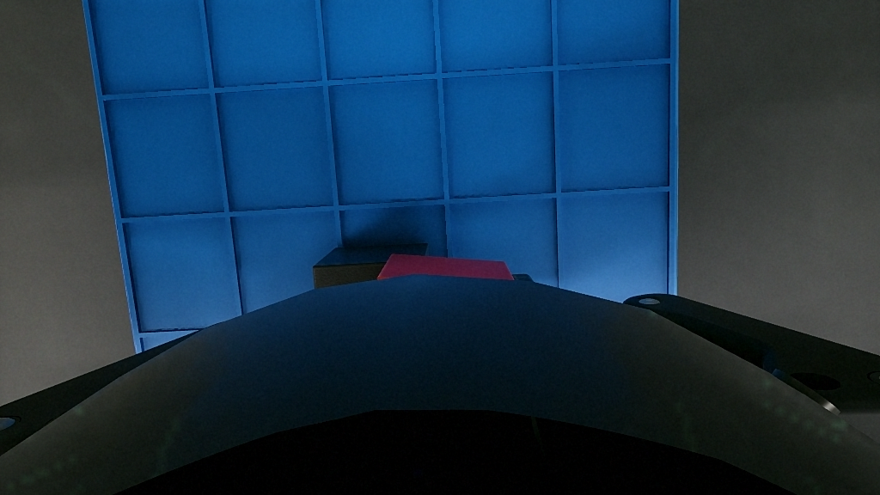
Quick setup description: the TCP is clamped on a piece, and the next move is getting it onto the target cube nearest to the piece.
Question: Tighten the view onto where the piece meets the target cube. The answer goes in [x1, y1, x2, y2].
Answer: [220, 75, 640, 495]
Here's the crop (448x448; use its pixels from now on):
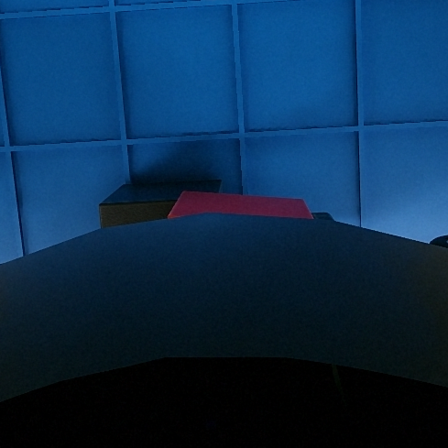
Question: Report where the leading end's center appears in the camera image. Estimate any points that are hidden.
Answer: [239, 253]
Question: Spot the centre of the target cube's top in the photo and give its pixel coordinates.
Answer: [161, 258]
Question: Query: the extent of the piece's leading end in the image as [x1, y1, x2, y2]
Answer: [176, 190, 304, 314]
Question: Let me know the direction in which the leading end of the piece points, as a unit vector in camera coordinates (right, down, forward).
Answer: [0.02, -0.15, 0.99]
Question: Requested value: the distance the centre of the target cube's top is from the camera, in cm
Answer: 18.3 cm
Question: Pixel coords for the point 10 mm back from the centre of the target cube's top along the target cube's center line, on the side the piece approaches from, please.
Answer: [156, 269]
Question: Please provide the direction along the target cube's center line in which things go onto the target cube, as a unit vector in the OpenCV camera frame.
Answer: [0.02, -0.17, 0.99]
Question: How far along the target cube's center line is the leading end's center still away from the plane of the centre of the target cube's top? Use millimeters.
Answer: 2.6 mm
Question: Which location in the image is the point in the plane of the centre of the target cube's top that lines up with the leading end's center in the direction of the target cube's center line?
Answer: [239, 251]
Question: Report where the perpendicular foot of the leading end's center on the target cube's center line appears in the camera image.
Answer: [160, 261]
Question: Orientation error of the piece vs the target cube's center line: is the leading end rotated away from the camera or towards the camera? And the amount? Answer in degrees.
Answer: Away, 1°
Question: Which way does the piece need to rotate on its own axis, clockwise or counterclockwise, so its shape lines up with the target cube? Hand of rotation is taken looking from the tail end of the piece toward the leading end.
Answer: Counterclockwise
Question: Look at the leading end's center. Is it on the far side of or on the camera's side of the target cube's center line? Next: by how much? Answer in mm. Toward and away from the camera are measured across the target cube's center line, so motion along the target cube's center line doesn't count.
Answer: Camera's side, 8.4 mm
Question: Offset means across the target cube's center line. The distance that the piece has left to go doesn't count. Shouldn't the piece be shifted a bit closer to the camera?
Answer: No
